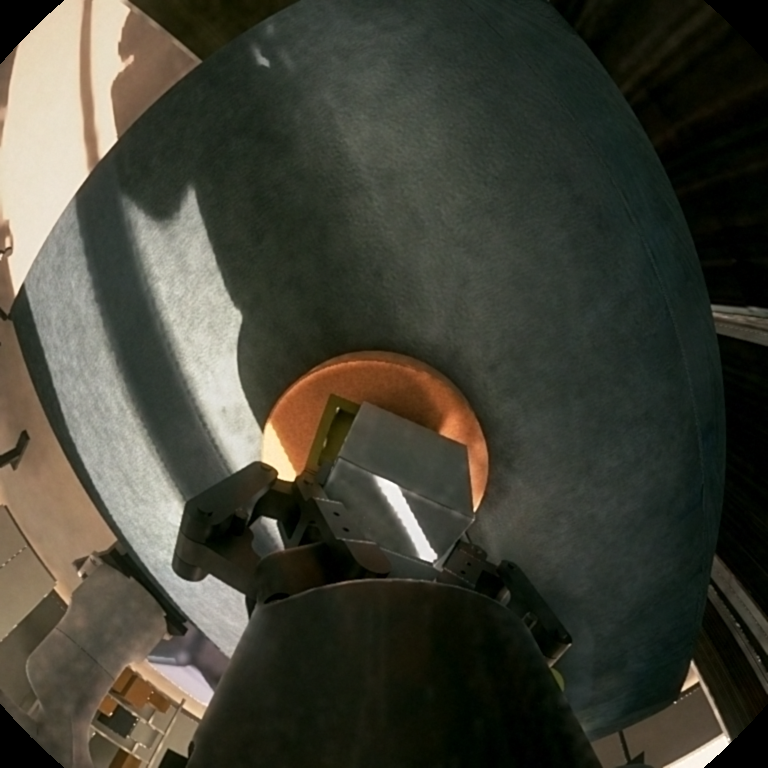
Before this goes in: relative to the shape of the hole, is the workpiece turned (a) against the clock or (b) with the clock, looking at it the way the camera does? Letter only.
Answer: b
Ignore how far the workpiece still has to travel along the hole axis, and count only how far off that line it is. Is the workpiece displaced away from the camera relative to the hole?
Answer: No
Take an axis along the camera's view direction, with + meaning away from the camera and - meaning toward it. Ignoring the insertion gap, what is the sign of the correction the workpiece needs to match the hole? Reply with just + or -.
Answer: +
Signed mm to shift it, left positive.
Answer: 13.8 mm
